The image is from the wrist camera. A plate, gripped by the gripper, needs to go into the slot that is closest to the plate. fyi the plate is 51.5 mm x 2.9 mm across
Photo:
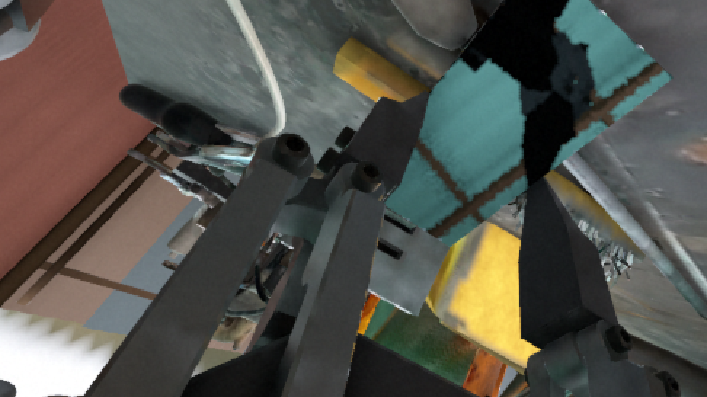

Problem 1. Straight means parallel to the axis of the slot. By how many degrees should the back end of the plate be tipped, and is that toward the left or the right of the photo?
18°, toward the left.
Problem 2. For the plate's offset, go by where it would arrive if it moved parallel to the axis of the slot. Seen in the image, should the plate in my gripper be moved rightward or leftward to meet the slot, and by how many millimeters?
Leftward, 1.6 mm
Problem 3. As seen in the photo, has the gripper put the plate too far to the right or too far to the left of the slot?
It has put it too far to the right.
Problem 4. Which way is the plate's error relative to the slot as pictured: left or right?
Right
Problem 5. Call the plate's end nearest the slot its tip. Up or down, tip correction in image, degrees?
Up 22°
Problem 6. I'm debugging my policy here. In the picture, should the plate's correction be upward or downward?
Upward
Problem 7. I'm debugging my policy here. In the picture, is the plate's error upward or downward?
Downward
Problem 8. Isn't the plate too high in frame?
No
